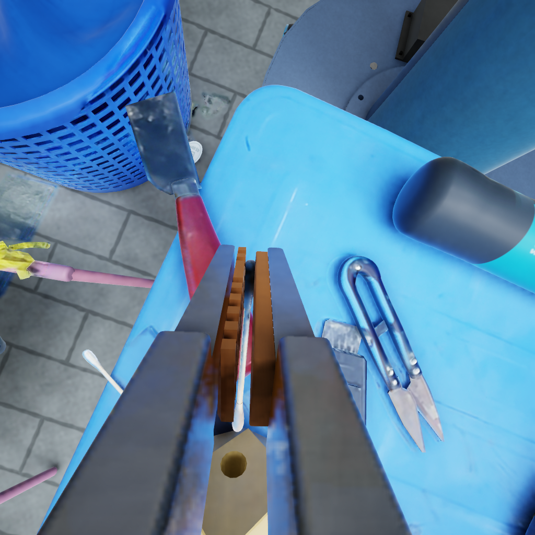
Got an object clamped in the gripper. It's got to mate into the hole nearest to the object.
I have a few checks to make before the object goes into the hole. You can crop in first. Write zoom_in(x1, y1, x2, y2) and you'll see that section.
zoom_in(130, 360, 290, 520)
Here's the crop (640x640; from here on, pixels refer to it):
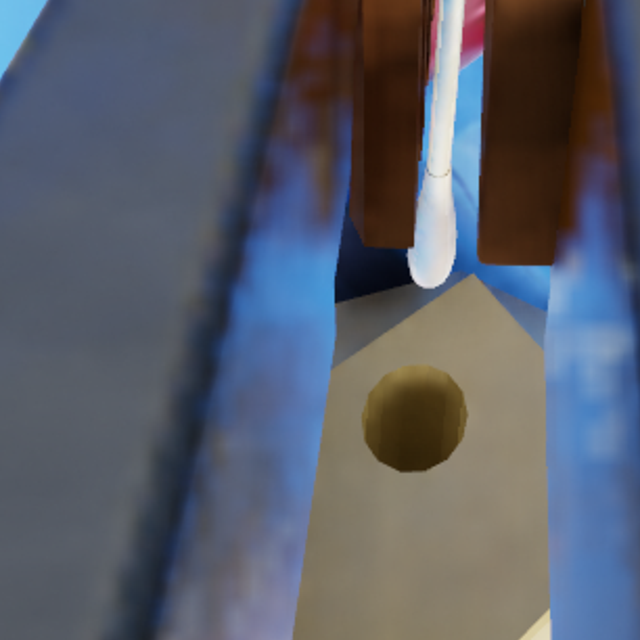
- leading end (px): [429, 276]
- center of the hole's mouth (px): [415, 415]
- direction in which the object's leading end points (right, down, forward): [-0.10, 0.91, 0.41]

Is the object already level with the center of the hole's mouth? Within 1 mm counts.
no
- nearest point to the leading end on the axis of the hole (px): [425, 291]
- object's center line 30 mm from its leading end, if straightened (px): [452, 10]
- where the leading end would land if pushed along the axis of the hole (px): [418, 398]

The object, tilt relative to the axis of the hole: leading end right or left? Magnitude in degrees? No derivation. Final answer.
0°

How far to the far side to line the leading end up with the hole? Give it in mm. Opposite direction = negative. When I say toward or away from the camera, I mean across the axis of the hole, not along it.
-2

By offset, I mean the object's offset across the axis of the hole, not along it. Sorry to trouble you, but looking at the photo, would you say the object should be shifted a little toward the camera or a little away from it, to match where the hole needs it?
toward

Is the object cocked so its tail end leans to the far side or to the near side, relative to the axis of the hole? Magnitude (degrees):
near side, 7°
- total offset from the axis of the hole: 2 mm
